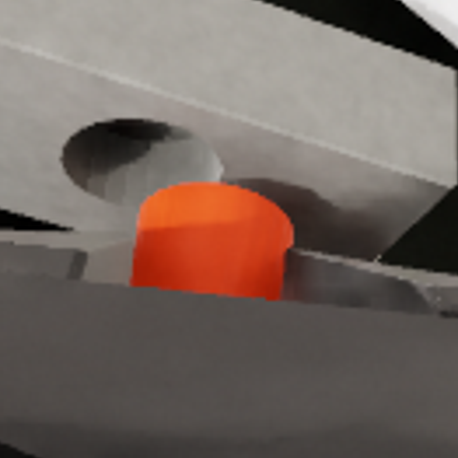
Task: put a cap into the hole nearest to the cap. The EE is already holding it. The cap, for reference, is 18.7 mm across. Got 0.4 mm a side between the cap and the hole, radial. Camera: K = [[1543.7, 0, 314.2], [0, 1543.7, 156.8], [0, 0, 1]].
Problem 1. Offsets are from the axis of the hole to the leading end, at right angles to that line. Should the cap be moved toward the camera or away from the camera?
toward the camera
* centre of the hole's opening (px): (141, 165)
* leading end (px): (215, 226)
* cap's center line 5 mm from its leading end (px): (210, 262)
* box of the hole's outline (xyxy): [60, 118, 221, 209]
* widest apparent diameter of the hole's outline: 162 px
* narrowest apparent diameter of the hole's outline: 89 px
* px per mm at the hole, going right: 8.4
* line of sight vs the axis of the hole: 57 deg
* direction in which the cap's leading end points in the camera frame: [0.10, -0.81, 0.57]
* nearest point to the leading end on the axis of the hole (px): (136, 205)
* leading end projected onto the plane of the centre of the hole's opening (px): (219, 186)
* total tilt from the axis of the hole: 3 deg
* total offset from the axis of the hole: 10 mm
